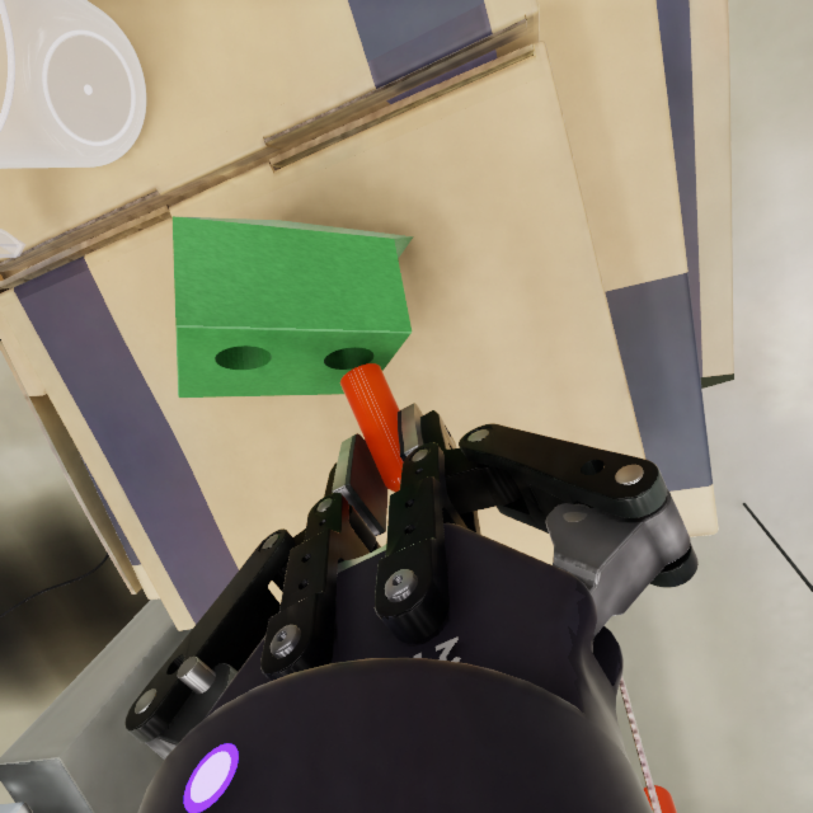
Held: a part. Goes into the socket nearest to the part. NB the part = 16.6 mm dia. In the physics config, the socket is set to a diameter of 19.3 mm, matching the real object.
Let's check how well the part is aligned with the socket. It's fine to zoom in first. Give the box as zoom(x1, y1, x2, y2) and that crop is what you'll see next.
zoom(280, 310, 470, 500)
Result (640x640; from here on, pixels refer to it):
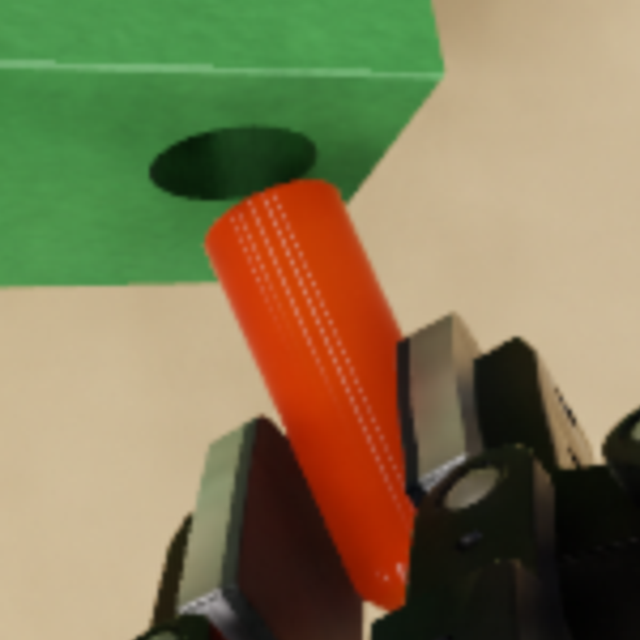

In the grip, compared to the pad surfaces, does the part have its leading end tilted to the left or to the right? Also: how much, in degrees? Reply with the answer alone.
0.5 degrees left

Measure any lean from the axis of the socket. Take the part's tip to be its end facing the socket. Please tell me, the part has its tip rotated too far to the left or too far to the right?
Too far to the left.

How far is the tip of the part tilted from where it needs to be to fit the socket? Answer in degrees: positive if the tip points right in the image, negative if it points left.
-14.1°

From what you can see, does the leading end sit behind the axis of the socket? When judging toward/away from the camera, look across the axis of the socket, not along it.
Yes

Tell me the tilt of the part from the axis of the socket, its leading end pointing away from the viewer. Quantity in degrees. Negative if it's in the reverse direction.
0.8

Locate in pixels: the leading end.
[270, 217]

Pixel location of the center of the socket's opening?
[234, 164]

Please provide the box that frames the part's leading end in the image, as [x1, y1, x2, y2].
[202, 177, 337, 256]

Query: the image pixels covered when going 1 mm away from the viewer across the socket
3.7

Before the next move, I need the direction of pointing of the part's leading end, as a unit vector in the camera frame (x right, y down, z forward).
[-0.40, -0.86, 0.31]

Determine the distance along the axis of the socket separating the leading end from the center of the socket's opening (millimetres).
6.1

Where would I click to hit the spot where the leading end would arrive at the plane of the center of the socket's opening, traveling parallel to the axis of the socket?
[263, 169]

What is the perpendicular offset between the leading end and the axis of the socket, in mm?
3.9
